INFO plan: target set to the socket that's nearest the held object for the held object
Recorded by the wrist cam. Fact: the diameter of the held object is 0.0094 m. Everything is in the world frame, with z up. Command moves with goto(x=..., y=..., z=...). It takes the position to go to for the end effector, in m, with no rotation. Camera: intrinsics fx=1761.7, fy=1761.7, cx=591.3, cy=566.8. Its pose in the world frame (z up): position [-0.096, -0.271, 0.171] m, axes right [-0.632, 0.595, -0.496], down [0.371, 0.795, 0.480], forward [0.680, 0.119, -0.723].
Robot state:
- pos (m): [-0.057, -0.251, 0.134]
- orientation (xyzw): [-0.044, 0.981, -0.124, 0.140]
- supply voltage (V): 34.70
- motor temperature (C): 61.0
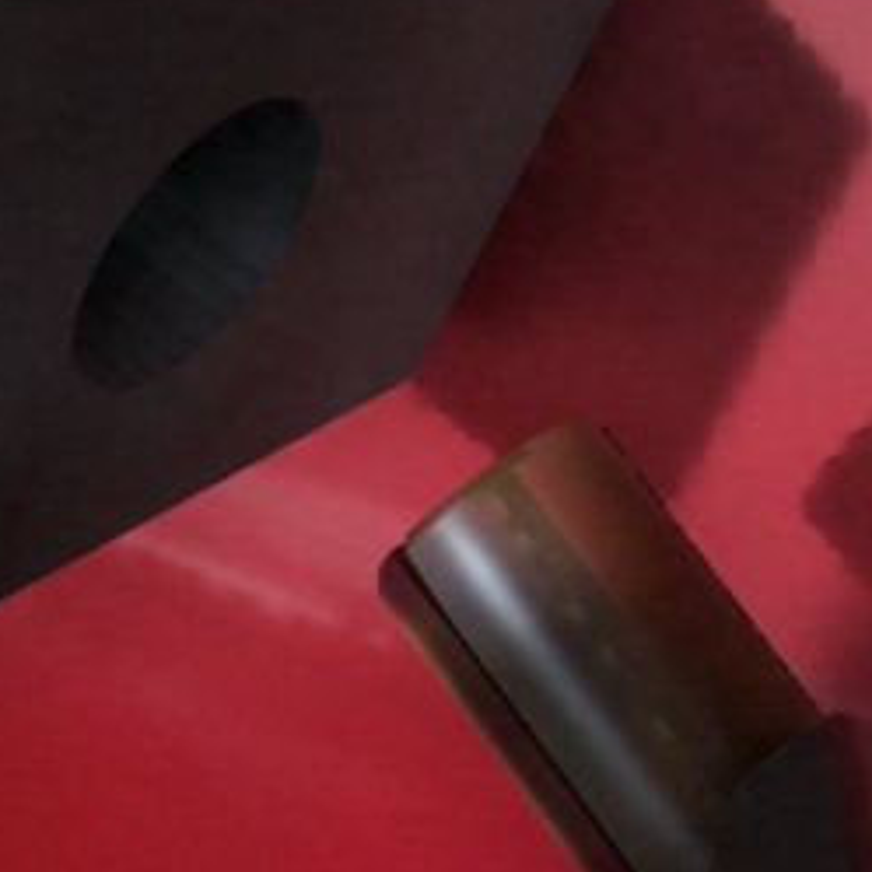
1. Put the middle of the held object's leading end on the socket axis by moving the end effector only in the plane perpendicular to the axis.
goto(x=-0.060, y=-0.252, z=0.136)
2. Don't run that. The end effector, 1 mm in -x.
goto(x=-0.058, y=-0.251, z=0.134)
